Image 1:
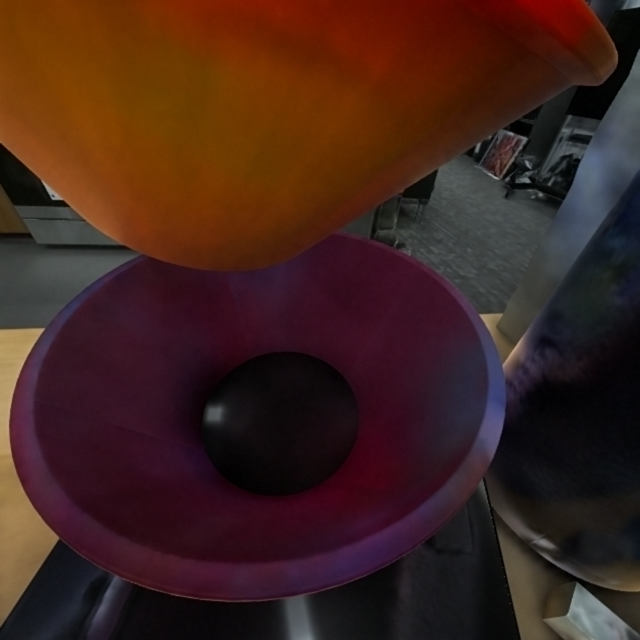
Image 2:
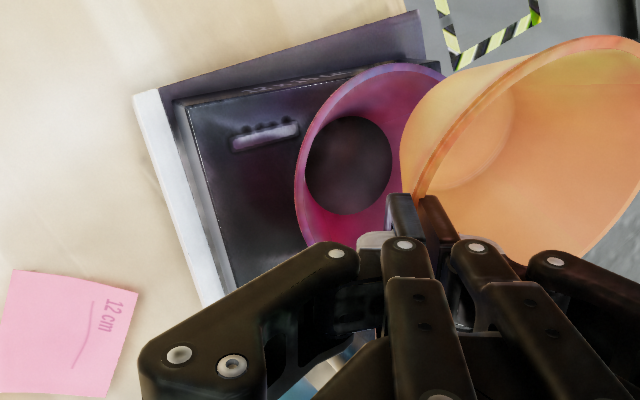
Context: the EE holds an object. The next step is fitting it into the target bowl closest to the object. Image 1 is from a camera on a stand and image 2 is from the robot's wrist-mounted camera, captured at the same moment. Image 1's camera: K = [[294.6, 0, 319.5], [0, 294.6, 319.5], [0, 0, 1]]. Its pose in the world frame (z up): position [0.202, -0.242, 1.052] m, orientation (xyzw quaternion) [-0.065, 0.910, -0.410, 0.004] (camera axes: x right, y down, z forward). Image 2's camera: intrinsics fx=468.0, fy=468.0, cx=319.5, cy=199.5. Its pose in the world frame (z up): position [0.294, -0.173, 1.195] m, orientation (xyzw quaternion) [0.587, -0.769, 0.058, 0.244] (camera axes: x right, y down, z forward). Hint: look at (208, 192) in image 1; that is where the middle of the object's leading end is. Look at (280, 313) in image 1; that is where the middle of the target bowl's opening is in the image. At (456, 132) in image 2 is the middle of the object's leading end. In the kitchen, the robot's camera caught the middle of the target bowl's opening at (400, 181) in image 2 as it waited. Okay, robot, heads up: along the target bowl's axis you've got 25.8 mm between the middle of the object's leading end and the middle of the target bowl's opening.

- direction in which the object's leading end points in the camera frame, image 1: [-0.36, 0.57, 0.74]
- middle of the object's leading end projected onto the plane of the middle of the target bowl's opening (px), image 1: (223, 270)
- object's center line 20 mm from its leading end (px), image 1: (214, 116)

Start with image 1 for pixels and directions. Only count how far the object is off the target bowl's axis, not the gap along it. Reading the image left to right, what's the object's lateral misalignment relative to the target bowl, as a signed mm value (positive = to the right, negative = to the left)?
-15.2 mm

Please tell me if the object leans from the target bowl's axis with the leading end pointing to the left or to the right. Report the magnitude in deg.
left, 15 deg

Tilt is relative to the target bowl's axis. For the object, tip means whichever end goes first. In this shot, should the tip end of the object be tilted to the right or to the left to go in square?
It should be tilted to the right.
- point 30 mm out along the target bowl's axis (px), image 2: (437, 191)

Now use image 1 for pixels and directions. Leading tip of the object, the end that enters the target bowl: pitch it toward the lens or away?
Toward the lens

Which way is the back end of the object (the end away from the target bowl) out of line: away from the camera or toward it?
Toward it

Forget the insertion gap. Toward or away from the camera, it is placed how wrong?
Too far away from the camera

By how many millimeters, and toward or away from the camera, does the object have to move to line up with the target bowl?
25.9 mm toward the camera.
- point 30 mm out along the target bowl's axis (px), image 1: (274, 210)
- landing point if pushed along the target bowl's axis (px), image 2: (422, 129)

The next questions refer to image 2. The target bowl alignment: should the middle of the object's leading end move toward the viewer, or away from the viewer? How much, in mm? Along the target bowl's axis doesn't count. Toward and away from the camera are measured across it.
toward, 7.3 mm

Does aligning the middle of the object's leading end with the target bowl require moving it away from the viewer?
no
